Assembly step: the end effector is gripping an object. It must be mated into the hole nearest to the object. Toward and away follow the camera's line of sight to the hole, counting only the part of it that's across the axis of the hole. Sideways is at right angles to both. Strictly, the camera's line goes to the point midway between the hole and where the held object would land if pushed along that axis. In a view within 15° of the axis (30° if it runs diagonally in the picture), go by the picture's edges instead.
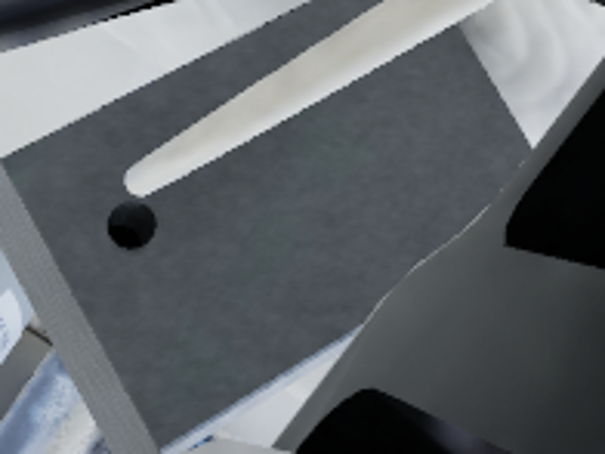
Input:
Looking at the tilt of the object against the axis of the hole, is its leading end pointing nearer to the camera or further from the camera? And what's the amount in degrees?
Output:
Nearer, 6 degrees
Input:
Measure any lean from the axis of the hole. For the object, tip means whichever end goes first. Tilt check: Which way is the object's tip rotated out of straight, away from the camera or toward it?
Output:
The tip is rotated 6° toward the camera.
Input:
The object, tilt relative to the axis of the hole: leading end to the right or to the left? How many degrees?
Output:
Left, 13 degrees
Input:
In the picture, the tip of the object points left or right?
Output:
left
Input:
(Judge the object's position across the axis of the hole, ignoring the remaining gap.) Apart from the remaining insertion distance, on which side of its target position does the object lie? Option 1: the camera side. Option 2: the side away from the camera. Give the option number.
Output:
1
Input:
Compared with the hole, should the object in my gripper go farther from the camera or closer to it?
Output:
It should go farther from the camera.
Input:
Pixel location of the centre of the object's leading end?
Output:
(137, 181)
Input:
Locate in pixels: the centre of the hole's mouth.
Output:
(131, 225)
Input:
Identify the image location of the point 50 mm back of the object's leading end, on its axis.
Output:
(341, 58)
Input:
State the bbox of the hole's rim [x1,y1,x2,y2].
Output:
[107, 201, 156, 248]
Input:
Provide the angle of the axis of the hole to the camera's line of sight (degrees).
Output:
15 degrees
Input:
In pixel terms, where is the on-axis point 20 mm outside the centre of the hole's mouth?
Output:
(156, 182)
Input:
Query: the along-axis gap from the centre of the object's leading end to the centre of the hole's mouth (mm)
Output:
23 mm
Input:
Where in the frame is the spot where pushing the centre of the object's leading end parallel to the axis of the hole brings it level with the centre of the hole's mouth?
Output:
(111, 230)
